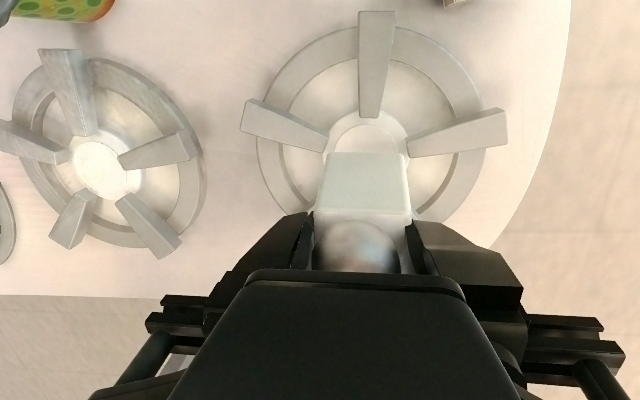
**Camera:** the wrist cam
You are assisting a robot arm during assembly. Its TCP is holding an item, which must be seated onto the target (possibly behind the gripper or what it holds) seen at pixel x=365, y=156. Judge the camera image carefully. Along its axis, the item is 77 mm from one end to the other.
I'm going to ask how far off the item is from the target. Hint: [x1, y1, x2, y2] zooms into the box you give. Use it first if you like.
[260, 40, 540, 320]
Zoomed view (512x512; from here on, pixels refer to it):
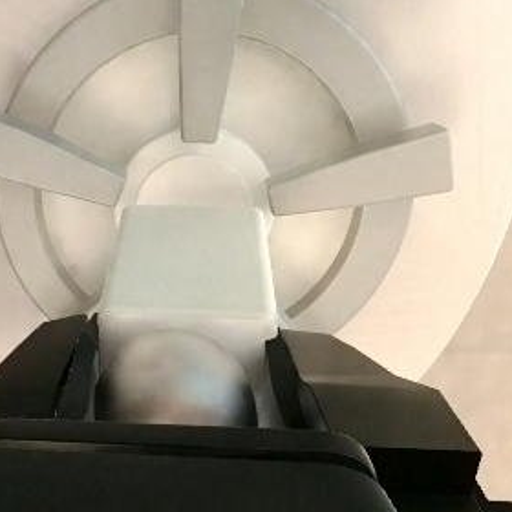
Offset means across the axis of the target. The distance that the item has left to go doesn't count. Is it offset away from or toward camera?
Away
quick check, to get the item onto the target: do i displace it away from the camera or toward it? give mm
toward the camera, 5 mm
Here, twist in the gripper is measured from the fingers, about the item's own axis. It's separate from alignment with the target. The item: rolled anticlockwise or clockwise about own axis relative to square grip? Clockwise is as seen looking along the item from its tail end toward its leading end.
clockwise
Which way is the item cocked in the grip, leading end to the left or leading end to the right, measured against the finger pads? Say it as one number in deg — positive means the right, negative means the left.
0
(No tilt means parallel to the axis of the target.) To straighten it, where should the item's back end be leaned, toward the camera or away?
It should be leaned away from the camera.
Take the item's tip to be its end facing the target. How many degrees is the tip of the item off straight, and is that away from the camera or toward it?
2°, away from the camera
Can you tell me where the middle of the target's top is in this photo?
(192, 213)
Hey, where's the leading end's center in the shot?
(189, 270)
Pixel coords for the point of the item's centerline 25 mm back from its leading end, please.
(187, 311)
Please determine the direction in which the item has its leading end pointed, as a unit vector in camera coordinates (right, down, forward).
[0.14, -0.40, 0.91]
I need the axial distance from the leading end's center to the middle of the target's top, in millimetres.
34 mm
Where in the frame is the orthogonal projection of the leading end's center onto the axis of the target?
(191, 253)
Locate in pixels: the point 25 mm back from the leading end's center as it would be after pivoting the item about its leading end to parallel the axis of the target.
(187, 314)
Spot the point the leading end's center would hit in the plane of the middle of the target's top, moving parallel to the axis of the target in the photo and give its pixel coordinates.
(190, 228)
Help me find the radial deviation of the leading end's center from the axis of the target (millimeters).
5 mm
